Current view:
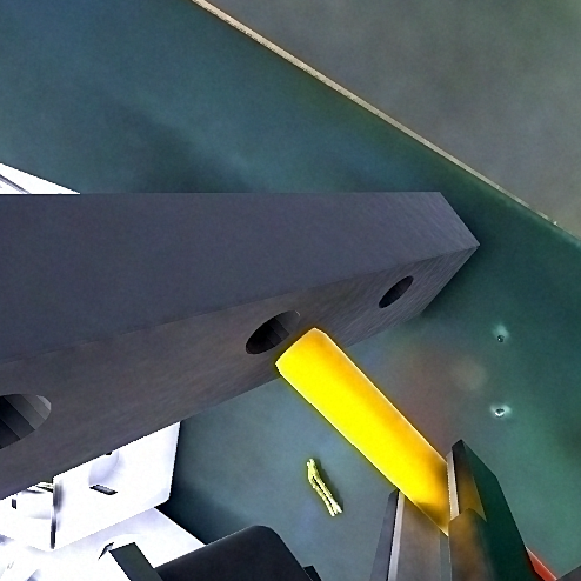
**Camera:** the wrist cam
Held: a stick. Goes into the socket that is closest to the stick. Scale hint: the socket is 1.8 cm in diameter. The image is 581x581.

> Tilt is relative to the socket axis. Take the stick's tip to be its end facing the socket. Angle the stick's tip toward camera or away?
away

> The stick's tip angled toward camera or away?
toward
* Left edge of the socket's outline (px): (247, 353)

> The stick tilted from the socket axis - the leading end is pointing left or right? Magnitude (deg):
Left, 4°

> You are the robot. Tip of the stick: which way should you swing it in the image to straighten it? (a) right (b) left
a
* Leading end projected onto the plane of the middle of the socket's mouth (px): (280, 328)
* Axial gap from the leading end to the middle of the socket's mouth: 6 mm
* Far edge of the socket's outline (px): (281, 342)
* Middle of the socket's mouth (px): (273, 333)
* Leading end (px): (295, 345)
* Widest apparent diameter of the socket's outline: 65 px
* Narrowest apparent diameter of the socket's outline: 25 px
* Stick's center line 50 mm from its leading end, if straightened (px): (409, 479)
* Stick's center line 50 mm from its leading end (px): (414, 466)
